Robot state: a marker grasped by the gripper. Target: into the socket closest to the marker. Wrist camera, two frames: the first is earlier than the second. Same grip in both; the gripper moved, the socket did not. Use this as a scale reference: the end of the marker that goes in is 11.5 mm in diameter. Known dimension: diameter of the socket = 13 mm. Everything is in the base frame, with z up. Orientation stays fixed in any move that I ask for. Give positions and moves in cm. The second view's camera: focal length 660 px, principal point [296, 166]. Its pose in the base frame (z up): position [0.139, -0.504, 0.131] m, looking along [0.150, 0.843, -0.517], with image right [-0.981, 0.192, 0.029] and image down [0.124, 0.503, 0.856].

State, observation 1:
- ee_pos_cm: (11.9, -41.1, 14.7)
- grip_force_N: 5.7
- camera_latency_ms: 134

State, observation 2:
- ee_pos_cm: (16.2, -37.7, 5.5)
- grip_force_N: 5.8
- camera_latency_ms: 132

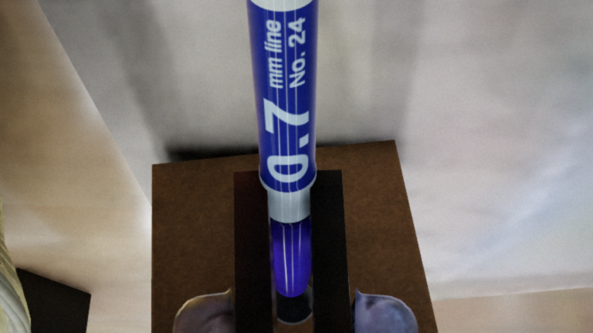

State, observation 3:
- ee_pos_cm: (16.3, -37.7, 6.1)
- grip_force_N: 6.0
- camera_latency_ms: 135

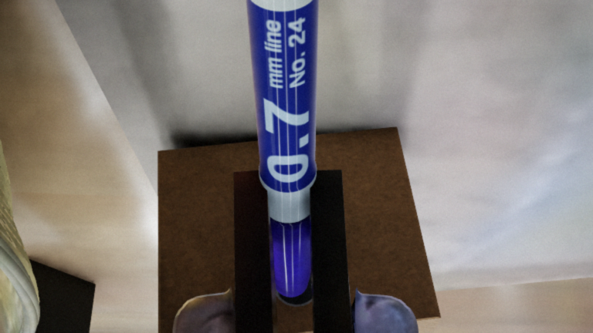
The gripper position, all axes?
(16.3, -37.7, 6.1)
